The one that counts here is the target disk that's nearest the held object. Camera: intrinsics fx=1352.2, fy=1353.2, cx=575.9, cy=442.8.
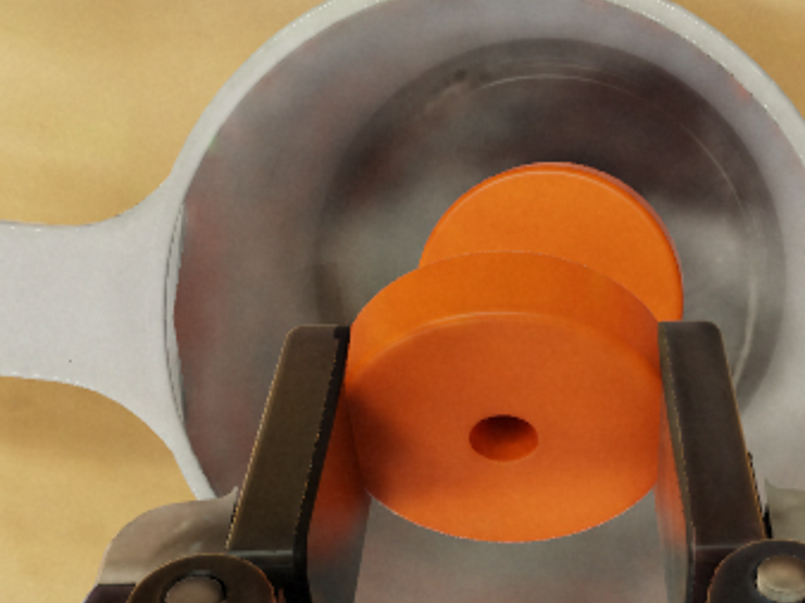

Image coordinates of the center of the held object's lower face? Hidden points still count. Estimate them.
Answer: (508,374)

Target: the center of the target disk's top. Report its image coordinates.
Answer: (547,304)

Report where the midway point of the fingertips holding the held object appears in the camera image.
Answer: (509,388)

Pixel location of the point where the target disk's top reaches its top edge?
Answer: (546,164)

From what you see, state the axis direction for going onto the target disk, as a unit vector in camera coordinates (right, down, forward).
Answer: [0.09, -0.25, 0.96]

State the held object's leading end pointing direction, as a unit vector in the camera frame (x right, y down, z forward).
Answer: [-0.02, -0.75, 0.66]

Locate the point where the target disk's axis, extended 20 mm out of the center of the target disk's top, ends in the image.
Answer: (528,329)

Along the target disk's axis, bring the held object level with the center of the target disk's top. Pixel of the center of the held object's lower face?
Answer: (543,322)

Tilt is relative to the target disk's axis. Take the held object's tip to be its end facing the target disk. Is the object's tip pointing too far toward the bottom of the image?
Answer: No

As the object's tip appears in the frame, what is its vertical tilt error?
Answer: Tip tilted up

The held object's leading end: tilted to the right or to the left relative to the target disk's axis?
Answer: Left

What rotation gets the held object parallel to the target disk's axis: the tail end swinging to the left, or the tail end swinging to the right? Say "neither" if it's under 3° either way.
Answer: Left

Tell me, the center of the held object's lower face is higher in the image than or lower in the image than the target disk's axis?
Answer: Lower

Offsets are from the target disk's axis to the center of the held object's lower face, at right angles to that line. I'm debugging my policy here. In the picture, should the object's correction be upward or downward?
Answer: Upward

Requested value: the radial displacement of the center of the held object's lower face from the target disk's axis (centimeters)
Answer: 0.3
